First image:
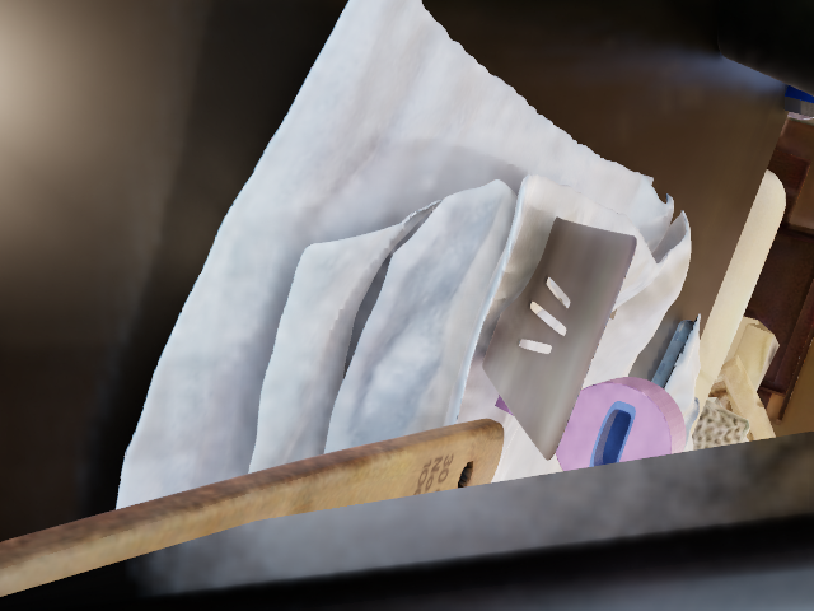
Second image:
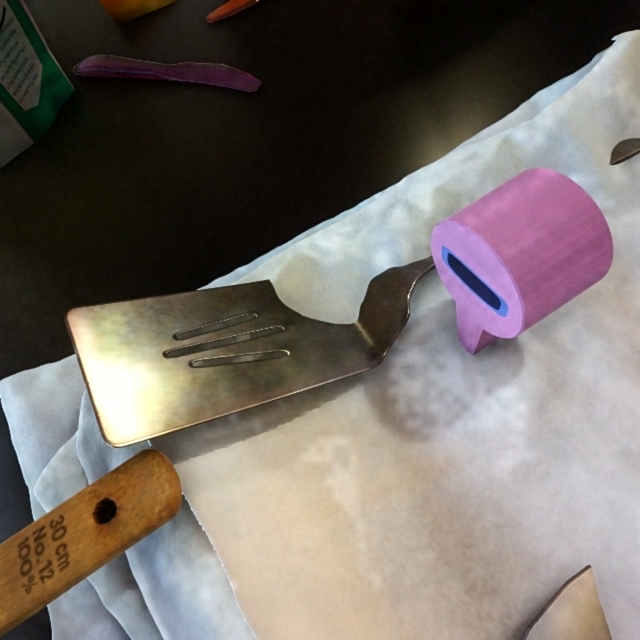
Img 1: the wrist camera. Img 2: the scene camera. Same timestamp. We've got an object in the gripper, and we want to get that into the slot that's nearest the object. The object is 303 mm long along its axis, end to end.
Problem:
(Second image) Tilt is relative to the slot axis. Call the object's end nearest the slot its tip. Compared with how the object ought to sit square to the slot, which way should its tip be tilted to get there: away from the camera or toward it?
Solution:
Away from the camera

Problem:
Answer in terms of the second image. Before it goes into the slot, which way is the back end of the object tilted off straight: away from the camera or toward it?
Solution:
The back end is tilted 2° away from the camera.

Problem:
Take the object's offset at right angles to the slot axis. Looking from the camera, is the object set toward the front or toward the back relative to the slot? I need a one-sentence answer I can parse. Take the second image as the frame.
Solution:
It is set toward the back.

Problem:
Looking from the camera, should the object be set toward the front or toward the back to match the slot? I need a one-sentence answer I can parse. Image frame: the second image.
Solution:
It should be set toward the front.

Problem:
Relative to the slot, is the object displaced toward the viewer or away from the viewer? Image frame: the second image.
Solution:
Away from the viewer
